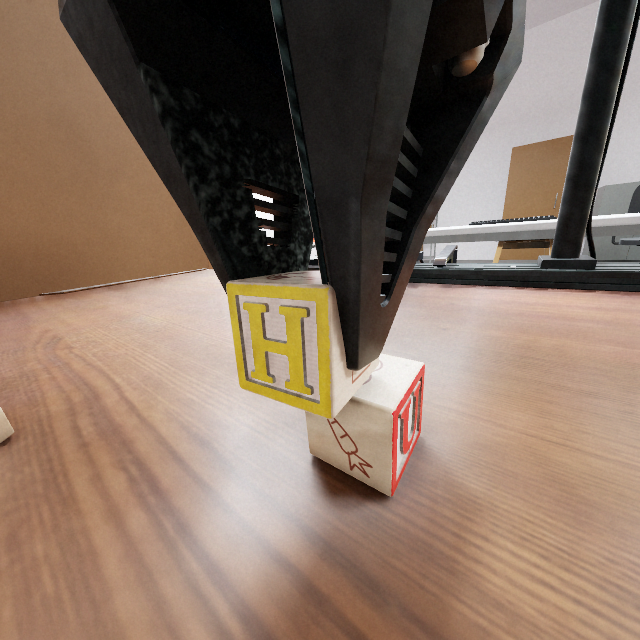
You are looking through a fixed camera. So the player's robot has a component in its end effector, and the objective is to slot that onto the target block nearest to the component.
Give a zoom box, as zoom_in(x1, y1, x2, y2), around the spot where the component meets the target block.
zoom_in(90, 170, 470, 550)
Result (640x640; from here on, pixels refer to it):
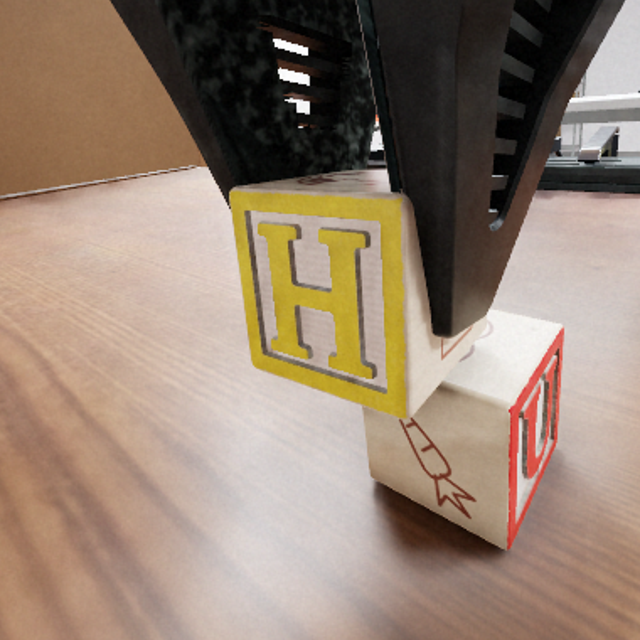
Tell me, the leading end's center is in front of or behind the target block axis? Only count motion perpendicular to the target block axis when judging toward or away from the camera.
in front
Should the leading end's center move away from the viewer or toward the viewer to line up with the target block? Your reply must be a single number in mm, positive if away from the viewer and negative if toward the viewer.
8
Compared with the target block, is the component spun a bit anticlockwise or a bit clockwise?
anticlockwise
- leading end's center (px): [376, 349]
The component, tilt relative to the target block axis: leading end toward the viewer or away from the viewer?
toward
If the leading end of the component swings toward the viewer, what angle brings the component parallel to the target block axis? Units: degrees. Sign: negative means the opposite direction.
-3
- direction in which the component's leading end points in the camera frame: [0.04, 0.96, 0.26]
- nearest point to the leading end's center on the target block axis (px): [463, 321]
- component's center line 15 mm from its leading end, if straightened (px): [369, 268]
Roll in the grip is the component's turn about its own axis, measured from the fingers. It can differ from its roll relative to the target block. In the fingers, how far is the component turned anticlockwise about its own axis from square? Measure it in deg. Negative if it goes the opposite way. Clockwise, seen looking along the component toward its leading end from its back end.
5
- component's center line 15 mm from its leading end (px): [372, 266]
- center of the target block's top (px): [463, 337]
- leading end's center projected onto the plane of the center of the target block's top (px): [378, 366]
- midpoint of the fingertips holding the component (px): [368, 291]
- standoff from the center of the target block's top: 3 mm
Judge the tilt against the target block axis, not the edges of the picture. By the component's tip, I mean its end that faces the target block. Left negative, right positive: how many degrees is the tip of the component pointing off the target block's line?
-2°
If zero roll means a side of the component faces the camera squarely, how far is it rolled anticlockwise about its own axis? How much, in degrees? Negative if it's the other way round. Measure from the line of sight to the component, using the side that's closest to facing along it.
-34
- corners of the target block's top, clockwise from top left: [353, 354], [433, 294], [566, 322], [512, 409]
